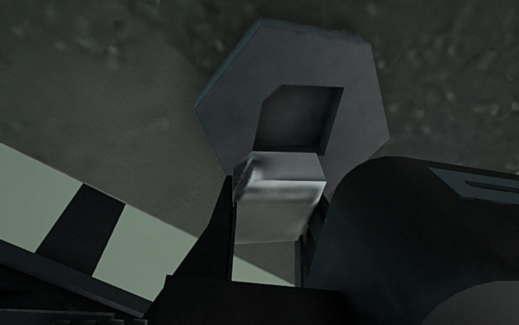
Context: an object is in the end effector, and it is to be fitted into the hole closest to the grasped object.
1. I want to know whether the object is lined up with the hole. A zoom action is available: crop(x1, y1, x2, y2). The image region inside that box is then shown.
crop(100, 0, 390, 290)
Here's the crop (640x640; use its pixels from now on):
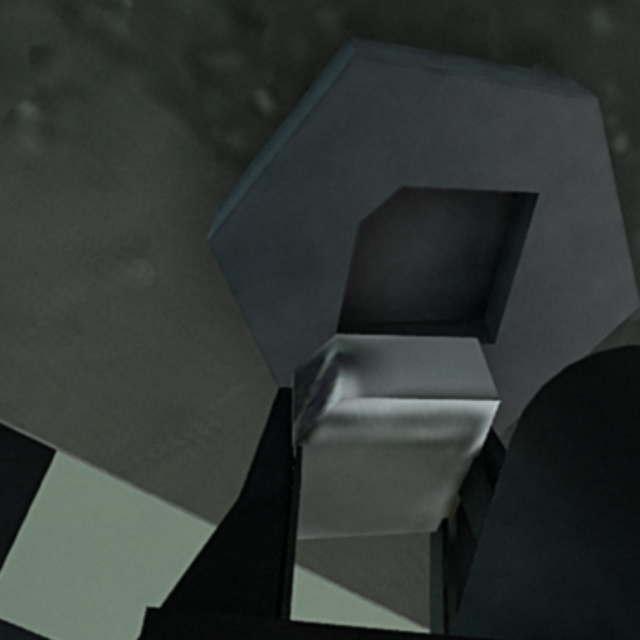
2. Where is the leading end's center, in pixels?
(369, 414)
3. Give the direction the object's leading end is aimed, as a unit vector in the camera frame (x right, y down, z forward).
[-0.06, -0.53, 0.84]
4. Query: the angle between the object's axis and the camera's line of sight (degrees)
36 deg
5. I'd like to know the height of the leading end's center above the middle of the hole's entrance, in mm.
29 mm
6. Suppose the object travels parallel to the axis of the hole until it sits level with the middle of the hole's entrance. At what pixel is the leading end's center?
(362, 343)
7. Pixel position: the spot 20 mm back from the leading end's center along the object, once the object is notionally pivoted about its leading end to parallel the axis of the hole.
(376, 478)
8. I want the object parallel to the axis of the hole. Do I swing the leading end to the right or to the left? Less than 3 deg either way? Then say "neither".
neither
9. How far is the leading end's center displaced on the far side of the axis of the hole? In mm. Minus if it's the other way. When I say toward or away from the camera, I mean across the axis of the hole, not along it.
+13
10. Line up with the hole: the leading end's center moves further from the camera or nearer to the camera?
Nearer
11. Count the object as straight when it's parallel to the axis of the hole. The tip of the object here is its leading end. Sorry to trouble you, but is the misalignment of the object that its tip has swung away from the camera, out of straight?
No
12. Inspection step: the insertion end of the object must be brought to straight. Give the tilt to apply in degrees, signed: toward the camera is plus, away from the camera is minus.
-3°
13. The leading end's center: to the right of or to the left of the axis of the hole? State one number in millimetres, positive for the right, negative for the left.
-18
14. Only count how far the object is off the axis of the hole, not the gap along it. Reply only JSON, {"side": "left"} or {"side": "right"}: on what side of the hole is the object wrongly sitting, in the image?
{"side": "left"}
